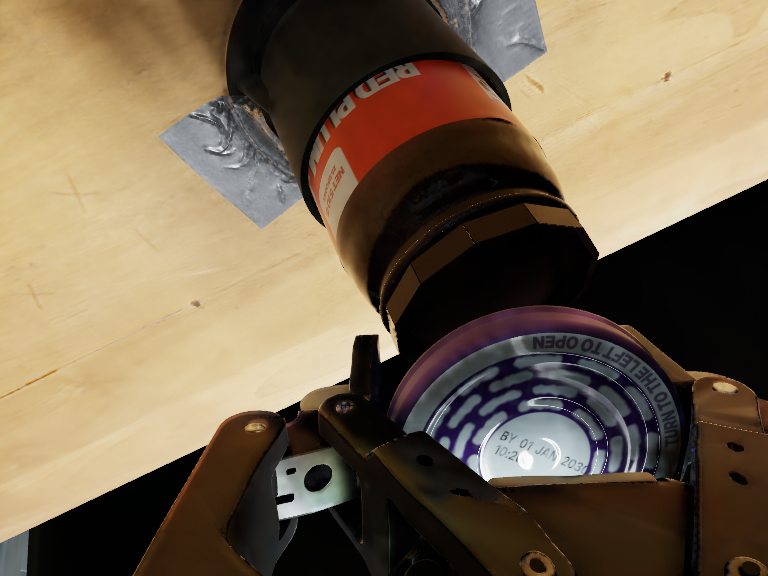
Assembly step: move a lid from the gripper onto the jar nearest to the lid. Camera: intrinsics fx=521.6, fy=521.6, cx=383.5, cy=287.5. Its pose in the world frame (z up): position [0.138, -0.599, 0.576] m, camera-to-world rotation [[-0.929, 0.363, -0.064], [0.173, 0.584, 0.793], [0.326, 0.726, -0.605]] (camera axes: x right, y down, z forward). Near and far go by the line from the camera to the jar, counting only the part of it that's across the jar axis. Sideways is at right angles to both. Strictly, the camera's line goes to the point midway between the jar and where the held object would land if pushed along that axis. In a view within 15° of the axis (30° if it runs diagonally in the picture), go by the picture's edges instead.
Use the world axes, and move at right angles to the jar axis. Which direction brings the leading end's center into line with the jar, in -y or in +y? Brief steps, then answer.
Move right ≈ 10.4 mm, along [-0.97, -0.25, 0.00]
Move away from the camera ≈ 1.0 mm, along [-0.25, 0.97, 0.00]
y: 10.4 × -0.25 + 1.0 × 0.97 = -1.6 mm
Answer: -y
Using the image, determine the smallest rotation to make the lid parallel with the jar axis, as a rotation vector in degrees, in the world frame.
[-33, -10, 0]
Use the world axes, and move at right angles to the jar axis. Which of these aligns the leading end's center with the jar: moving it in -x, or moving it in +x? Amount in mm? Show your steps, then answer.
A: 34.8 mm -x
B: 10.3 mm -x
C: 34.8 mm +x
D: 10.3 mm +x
Move right ≈ 10.4 mm, along [-0.97, -0.25, 0.00]
Move away from the camera ≈ 1.0 mm, along [-0.25, 0.97, 0.00]
x: 10.4 × -0.97 + 1.0 × -0.25 = -10.3 mm
Answer: B
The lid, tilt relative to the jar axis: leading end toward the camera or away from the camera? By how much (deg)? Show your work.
If it were straight, the lid would be seen about 73° from end-on
It's seen about 39° from end-on
Its back end leans 73 - 39 = 34° toward the camera, so its leading end points away from the camera
Answer: 34° away
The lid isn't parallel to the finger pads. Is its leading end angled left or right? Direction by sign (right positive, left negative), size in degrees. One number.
0
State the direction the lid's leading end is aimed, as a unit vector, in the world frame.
[-0.16, 0.55, -0.82]
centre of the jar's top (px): [498, 306]
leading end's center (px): [526, 437]
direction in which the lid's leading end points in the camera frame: [-0.03, -0.33, 0.94]
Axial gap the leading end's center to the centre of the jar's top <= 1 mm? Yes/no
no
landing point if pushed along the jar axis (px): [464, 323]
